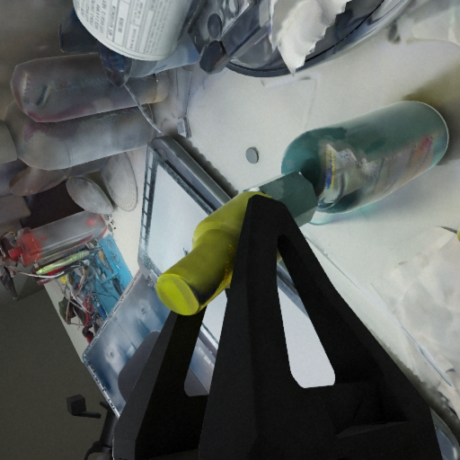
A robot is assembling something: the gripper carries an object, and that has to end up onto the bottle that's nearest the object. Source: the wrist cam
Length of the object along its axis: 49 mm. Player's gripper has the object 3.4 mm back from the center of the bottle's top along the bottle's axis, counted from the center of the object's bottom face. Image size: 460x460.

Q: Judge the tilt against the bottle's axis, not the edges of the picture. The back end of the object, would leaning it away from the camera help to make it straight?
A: Yes
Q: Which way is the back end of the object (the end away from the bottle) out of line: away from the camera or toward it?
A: Toward it
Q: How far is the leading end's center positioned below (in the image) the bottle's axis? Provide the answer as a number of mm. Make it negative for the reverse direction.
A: 3.7
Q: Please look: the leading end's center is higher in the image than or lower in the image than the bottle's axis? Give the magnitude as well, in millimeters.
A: Lower, 3.7 mm
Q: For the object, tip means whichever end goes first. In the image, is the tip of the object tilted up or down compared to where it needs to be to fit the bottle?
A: up
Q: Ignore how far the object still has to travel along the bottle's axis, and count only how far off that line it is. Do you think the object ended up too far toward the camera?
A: Yes
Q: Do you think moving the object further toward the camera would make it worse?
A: Yes
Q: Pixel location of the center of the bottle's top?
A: (259, 215)
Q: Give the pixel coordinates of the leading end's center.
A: (261, 224)
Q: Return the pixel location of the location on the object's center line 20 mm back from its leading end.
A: (232, 249)
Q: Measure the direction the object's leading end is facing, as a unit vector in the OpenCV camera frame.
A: [0.56, -0.44, 0.70]
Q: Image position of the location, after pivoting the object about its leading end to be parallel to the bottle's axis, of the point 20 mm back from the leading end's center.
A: (221, 245)
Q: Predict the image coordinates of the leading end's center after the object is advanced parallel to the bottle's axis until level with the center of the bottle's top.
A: (267, 221)
